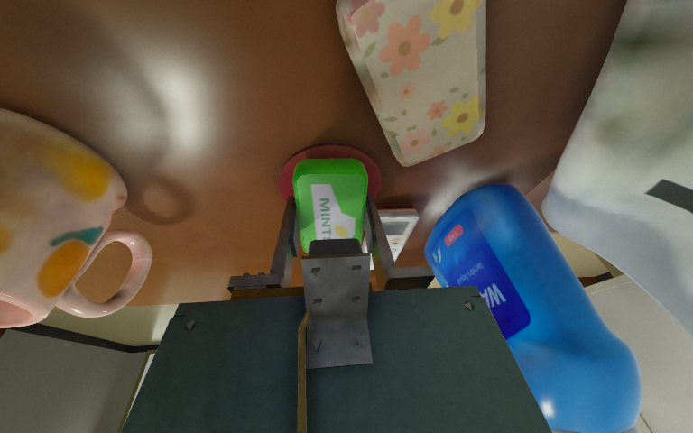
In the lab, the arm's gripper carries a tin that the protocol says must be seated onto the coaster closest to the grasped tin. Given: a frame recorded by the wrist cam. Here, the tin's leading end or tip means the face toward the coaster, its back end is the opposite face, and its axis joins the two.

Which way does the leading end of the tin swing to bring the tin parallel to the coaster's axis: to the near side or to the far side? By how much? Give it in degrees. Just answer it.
Near side, 14°

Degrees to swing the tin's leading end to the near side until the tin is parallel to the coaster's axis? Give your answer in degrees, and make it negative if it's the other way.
14

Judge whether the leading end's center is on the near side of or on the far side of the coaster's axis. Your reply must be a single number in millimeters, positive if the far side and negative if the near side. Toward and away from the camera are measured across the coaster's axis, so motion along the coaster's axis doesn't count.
-0.3
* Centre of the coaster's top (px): (331,189)
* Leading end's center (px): (330,204)
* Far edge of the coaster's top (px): (333,219)
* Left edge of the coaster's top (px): (278,192)
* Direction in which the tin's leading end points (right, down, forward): [-0.09, -0.64, 0.77]
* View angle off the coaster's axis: 46°
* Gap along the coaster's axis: 17.8 mm
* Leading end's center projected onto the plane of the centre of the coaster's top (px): (329,188)
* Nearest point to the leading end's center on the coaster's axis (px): (332,204)
